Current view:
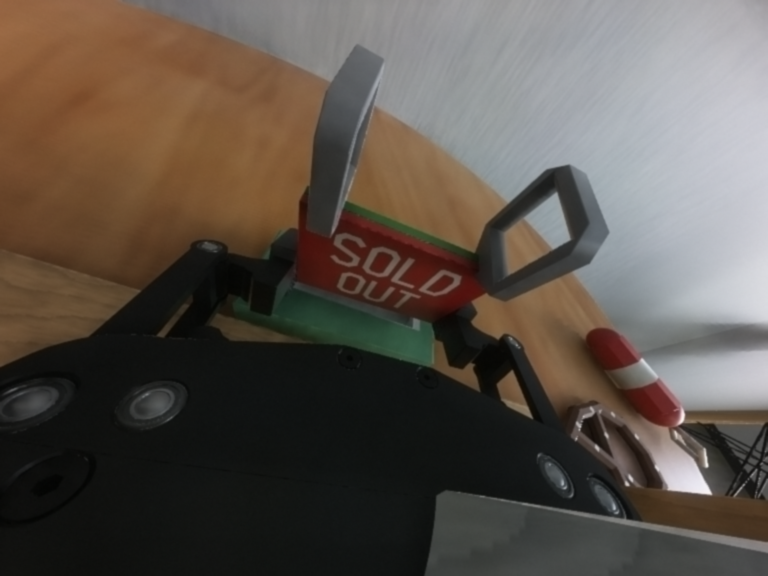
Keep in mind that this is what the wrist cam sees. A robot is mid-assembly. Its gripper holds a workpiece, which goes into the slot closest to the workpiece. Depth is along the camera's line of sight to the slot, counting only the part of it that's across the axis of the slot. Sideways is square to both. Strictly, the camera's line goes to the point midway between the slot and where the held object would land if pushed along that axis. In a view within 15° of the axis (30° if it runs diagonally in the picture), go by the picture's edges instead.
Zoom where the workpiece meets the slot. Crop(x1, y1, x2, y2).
crop(200, 60, 560, 420)
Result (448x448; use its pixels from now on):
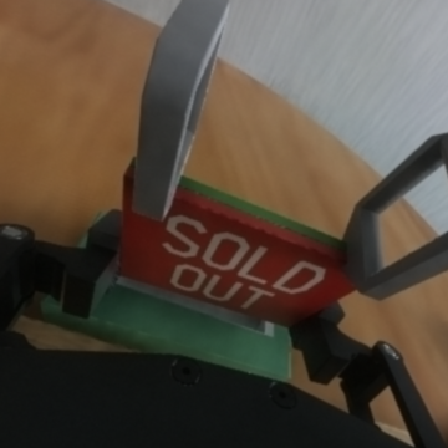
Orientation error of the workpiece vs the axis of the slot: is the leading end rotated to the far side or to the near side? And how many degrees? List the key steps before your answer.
If it were straight, the workpiece would be seen about 37° from end-on
It's seen about 28° from end-on
Its tail end leans 37 - 28 = 9° to the near side, so its leading end points to the far side
Answer: 9° to the far side
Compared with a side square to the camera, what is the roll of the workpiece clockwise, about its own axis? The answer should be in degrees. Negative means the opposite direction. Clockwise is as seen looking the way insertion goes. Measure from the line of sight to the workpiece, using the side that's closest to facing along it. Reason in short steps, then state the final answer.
Across its leading end, its midline runs from x=123, y=267 to x=288, y=320
Square to the camera, that would run from x=141, y=242 to x=280, y=348
So it's rolled about 22° counterclockwise
Answer: -22
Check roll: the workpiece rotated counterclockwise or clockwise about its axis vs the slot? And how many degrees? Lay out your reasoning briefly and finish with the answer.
Across its leading end, its midline runs from x=123, y=267 to x=288, y=320
Matched to the slot, that would run from x=123, y=266 to x=288, y=321
So it's rolled about 1° counterclockwise
Answer: 1° counterclockwise
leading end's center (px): x=211, y=295
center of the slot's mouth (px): x=192, y=300
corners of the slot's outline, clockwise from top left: x=112, y=263, x=265, y=318, x=264, y=333, x=104, y=279
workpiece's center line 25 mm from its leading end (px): x=238, y=259
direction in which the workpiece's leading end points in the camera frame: [-0.34, 0.41, 0.85]
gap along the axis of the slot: 8.3 mm
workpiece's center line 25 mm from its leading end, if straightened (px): x=243, y=249
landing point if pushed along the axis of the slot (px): x=203, y=307
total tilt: 9°
